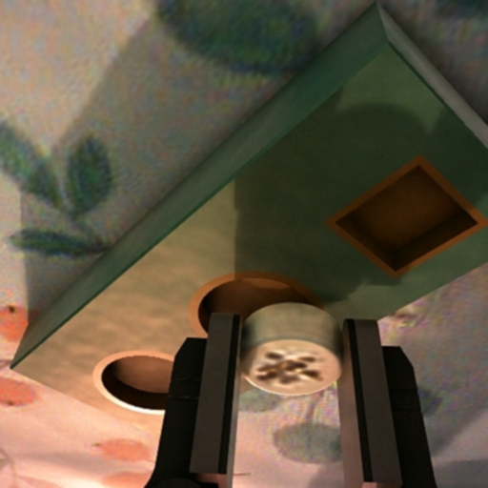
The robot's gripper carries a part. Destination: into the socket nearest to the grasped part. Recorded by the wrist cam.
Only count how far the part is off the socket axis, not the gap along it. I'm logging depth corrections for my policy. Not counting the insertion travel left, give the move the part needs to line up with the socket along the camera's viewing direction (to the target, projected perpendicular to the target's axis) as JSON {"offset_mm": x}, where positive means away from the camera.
{"offset_mm": 0.7}

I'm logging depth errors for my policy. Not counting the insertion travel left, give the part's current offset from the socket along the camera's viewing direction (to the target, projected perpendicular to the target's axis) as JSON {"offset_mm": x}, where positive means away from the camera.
{"offset_mm": -0.7}

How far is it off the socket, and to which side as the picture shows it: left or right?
8.5 mm to the right
